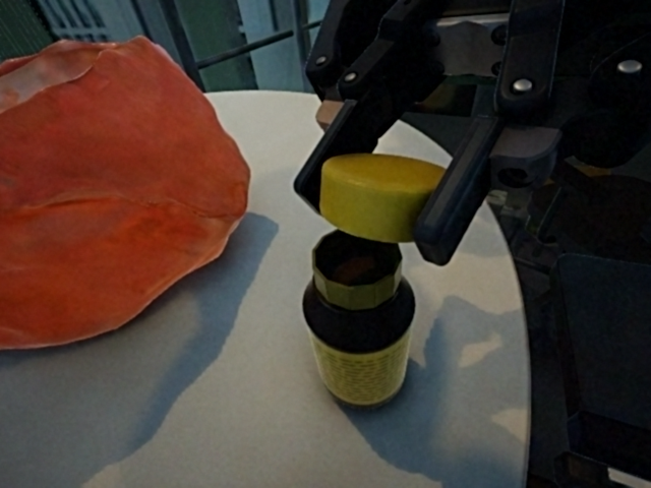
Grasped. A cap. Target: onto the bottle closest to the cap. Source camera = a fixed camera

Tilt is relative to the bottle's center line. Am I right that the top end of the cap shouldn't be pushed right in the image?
Yes

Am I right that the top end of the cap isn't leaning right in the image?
No

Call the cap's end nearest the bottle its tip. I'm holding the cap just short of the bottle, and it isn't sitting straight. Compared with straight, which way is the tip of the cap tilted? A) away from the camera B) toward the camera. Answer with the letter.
B

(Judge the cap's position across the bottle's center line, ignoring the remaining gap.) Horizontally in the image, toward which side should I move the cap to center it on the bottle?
The left.

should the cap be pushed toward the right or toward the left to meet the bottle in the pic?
toward the left

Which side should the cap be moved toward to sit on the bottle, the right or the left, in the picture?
left

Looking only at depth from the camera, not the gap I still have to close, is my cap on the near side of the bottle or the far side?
It's on the near side.

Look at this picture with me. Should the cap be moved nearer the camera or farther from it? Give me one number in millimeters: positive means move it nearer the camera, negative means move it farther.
-3.5 mm
